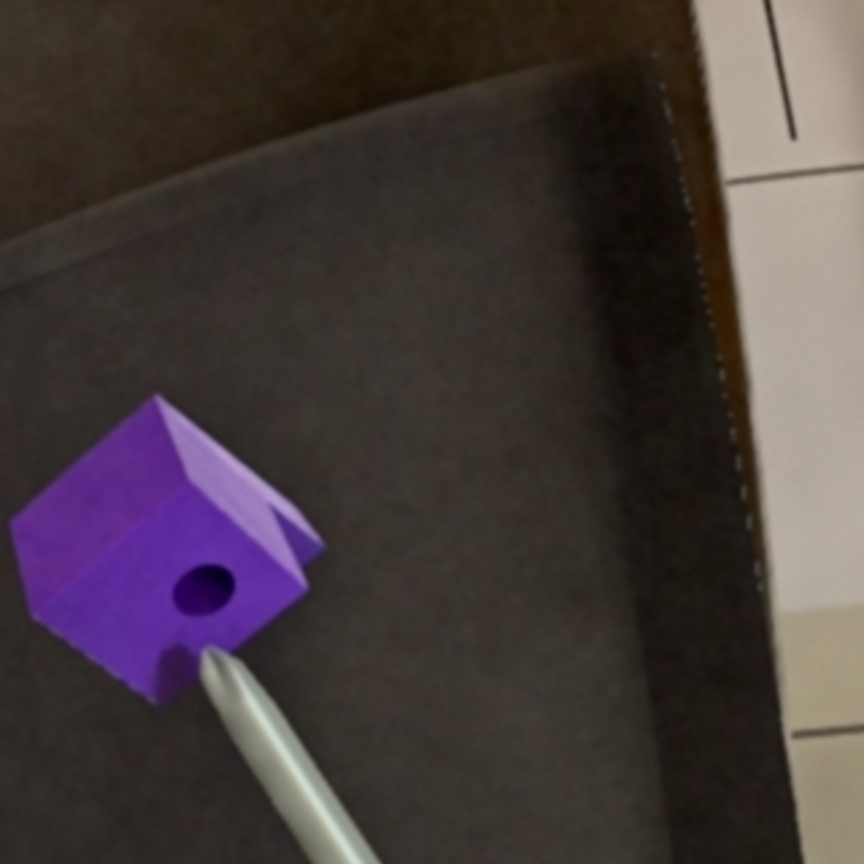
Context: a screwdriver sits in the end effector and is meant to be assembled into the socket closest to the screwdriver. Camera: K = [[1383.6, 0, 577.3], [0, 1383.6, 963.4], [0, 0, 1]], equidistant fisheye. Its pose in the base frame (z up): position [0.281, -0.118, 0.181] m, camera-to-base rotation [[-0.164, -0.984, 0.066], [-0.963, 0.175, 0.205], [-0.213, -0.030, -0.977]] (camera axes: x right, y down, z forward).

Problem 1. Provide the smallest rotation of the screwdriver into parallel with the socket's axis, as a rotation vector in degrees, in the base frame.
[-8, 16, -3]
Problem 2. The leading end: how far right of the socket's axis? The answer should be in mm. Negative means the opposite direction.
-2.0
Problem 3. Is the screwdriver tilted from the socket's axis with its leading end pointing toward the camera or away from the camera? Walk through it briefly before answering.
If it were straight, the screwdriver would be seen about 43° from end-on
It's seen about 59° from end-on
Its tail end leans 59 - 43 = 16° away from the camera, so its leading end points toward the camera
Answer: Toward
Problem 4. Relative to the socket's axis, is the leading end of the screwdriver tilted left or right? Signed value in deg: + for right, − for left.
-10
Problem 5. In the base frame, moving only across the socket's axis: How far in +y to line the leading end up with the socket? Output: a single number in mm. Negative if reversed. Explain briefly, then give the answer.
Move right ≈ 2.0 mm, along [0.24, -0.91, -0.33]
Move away from the camera ≈ -1.1 mm, along [-0.45, 0.20, -0.87]
y: 2.0 × -0.91 + -1.1 × 0.2 = -2.0 mm
Answer: -2.0
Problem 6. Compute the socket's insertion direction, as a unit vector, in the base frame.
[0.86, 0.36, -0.36]
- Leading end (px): (207, 649)
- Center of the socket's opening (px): (203, 590)
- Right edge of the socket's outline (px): (234, 578)
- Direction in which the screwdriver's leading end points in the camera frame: [-0.56, -0.80, 0.20]
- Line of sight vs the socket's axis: 40°
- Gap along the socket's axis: 8.7 mm
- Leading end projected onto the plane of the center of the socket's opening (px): (190, 603)
